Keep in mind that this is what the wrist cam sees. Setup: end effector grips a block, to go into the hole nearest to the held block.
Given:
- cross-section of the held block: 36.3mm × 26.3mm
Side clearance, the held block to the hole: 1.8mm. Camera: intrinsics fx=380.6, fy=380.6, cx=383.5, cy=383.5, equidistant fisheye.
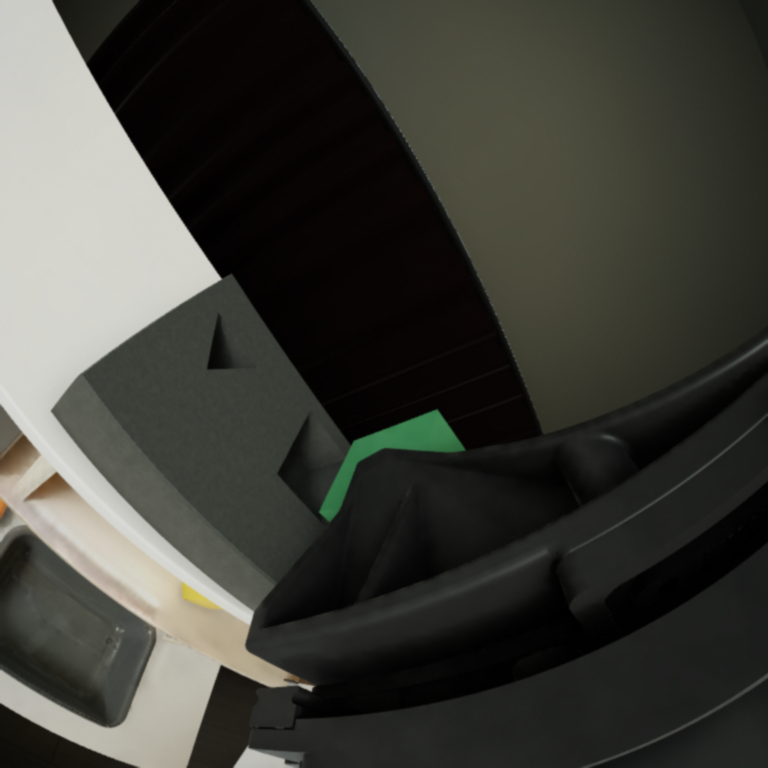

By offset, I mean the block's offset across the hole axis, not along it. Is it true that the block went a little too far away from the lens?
No
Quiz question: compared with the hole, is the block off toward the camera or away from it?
Toward it
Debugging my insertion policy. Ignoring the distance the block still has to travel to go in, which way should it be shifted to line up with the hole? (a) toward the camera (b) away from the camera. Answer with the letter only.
b
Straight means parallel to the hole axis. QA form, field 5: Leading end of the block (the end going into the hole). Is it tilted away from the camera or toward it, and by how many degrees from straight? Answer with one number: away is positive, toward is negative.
10°
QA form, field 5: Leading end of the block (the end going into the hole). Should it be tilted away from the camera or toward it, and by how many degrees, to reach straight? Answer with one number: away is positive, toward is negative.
-10°
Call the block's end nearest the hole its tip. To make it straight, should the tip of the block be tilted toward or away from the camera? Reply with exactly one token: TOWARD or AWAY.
TOWARD
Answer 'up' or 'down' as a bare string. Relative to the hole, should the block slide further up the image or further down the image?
up
